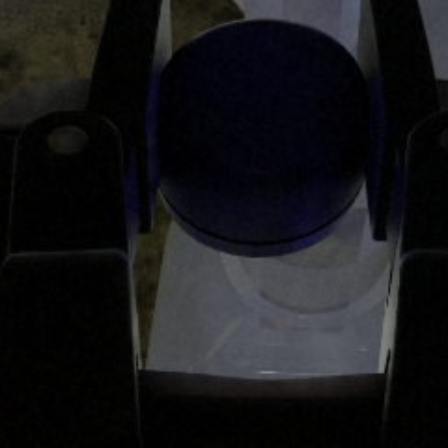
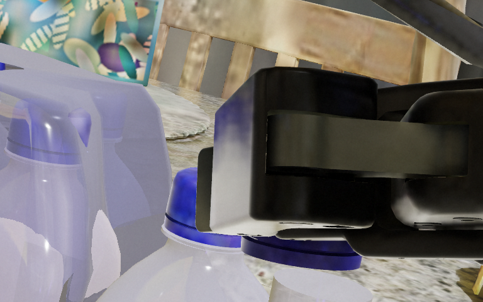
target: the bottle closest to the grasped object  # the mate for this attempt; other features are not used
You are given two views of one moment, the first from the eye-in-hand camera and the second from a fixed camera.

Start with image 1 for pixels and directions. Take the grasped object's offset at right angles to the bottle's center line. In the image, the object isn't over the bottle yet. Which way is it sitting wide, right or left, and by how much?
Left, 8.9 mm
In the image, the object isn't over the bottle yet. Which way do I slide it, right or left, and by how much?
Right, 8.9 mm
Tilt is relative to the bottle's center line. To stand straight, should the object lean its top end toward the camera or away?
toward
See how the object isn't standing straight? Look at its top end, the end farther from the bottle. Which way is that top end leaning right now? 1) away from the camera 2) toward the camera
1
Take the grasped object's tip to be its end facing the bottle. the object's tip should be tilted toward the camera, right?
no
